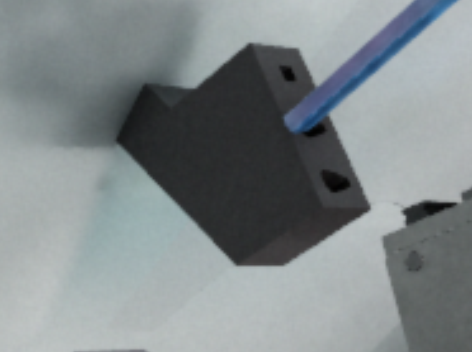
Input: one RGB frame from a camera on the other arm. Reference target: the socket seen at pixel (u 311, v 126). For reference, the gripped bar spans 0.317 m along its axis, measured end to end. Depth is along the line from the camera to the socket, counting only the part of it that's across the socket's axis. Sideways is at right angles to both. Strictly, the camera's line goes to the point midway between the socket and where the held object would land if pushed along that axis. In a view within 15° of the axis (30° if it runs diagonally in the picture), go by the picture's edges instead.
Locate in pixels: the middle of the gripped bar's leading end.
(297, 125)
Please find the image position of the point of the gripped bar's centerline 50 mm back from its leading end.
(408, 26)
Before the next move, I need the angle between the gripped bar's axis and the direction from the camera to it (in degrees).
64.3 degrees
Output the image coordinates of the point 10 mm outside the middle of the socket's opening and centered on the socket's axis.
(333, 110)
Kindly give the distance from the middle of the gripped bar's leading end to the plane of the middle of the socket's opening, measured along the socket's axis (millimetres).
2.3 mm
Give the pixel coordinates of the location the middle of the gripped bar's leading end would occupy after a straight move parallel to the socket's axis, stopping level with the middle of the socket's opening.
(292, 128)
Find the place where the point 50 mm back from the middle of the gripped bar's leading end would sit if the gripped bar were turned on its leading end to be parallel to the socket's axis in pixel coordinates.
(414, 38)
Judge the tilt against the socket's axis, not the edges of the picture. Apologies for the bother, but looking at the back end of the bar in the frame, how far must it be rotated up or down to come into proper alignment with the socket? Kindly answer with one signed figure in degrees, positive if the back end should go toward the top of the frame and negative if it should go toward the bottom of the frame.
-4.7°
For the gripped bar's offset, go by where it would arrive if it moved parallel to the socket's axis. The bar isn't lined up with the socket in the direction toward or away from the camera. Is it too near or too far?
Too near
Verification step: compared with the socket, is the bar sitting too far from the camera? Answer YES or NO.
NO
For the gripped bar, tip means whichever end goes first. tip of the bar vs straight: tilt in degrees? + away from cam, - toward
-3.1°
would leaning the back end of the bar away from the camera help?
no
